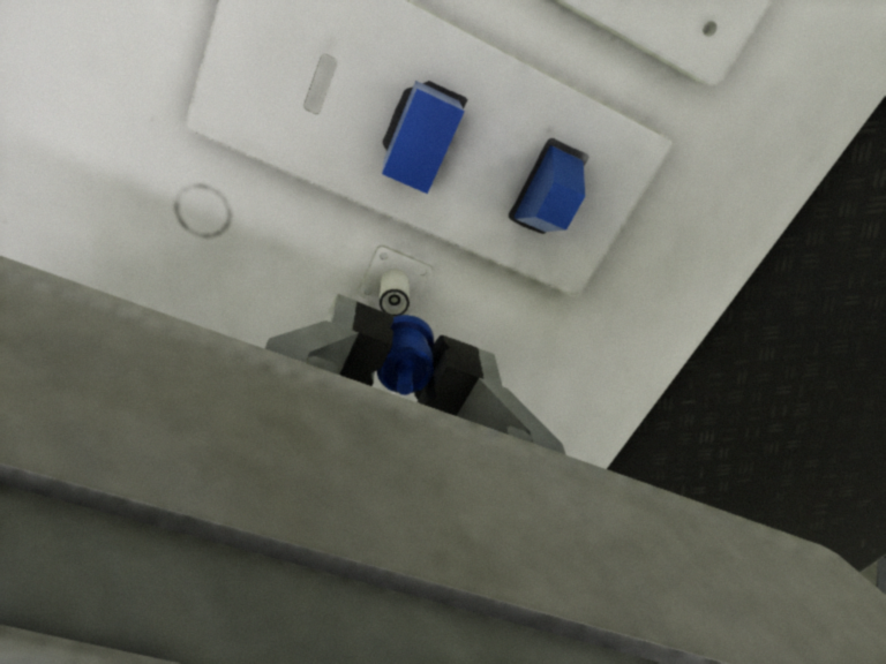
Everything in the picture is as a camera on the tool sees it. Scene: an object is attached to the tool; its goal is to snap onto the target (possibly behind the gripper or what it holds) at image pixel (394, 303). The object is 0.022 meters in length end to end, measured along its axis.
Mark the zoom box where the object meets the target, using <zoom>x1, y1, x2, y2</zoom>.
<zoom>330, 250, 510, 430</zoom>
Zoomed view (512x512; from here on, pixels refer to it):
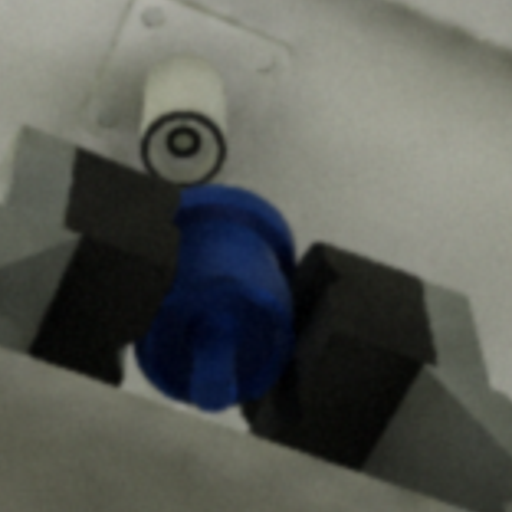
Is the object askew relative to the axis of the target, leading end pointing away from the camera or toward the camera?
toward
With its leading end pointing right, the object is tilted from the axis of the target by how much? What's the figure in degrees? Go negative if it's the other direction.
1
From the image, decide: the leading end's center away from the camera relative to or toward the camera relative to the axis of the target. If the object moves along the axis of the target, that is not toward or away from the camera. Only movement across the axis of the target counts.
away
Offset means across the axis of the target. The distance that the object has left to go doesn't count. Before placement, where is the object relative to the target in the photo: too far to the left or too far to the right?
It's too far to the right.
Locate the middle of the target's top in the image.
(183,151)
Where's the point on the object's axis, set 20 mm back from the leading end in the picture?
(213,381)
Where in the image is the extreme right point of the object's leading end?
(296,253)
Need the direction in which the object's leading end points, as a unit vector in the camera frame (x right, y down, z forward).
[-0.04, -0.51, 0.86]
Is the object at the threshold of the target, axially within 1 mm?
no
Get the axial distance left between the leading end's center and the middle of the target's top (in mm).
16.4 mm
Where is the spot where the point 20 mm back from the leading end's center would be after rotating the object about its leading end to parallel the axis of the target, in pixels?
(215,372)
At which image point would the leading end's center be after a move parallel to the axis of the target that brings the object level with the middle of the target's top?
(214,172)
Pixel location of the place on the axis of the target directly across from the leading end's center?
(180,231)
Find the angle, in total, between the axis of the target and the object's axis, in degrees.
2°
